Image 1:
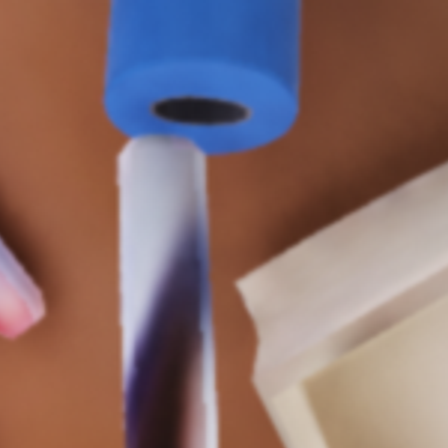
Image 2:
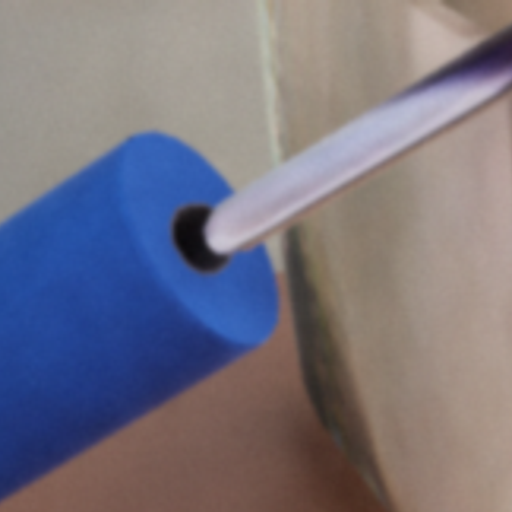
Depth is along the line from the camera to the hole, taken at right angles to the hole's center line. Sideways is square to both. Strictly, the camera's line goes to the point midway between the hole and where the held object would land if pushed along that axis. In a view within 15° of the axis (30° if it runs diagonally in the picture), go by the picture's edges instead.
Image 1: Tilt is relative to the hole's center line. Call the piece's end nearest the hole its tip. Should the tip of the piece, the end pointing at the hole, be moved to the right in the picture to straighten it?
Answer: Yes
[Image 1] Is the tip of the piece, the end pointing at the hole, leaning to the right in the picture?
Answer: No
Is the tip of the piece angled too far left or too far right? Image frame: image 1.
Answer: Too far left
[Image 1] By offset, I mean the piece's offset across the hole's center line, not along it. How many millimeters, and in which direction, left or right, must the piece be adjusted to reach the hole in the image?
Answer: 4.0 mm, right
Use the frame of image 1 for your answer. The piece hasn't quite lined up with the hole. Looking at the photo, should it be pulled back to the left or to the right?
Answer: It should be pulled back to the right.
